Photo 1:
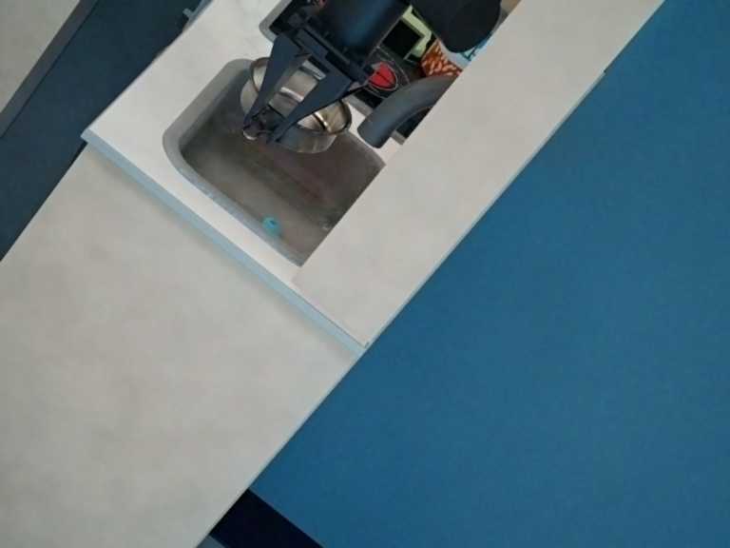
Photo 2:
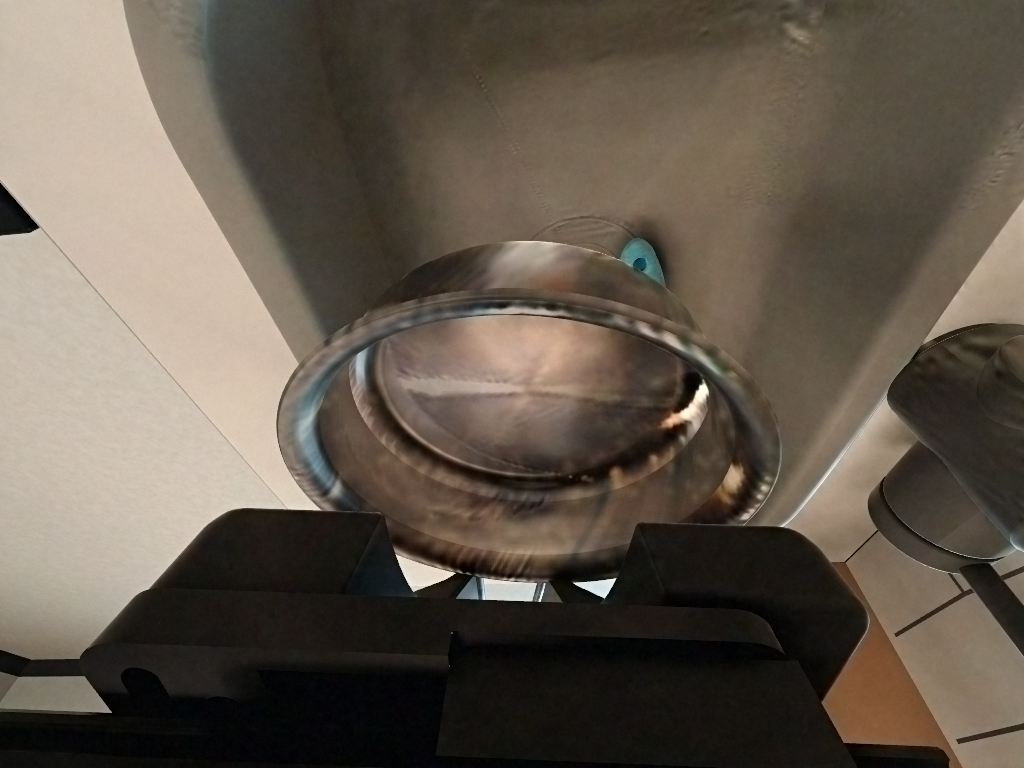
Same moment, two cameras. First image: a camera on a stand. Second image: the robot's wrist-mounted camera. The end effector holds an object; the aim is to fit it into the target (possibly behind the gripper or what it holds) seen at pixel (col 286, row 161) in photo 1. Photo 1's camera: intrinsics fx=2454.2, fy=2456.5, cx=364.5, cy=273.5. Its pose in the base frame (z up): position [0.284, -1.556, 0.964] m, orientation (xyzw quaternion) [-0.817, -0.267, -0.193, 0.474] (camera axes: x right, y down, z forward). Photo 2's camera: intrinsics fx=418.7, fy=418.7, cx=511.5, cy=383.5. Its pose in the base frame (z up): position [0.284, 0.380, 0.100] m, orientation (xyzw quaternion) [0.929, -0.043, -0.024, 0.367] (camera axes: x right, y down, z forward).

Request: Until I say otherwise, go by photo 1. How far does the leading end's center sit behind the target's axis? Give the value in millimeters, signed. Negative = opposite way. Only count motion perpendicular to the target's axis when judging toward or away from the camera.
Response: 21.5
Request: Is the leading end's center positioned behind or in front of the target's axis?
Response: behind
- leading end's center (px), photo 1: (283, 121)
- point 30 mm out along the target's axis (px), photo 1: (306, 136)
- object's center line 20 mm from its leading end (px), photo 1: (295, 104)
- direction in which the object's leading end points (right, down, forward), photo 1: [-0.50, 0.71, 0.50]
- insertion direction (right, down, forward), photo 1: [-0.57, 0.67, 0.48]
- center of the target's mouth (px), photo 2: (599, 398)
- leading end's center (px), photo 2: (526, 390)
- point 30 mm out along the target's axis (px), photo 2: (615, 478)
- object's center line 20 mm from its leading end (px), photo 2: (520, 453)
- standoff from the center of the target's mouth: 16.4 mm
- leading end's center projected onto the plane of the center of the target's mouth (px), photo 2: (525, 351)
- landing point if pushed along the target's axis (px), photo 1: (272, 135)
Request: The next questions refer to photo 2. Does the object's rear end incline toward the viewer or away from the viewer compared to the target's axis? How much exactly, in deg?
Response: away, 1°
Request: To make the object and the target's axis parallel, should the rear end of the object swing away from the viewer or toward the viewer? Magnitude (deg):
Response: toward, 1°
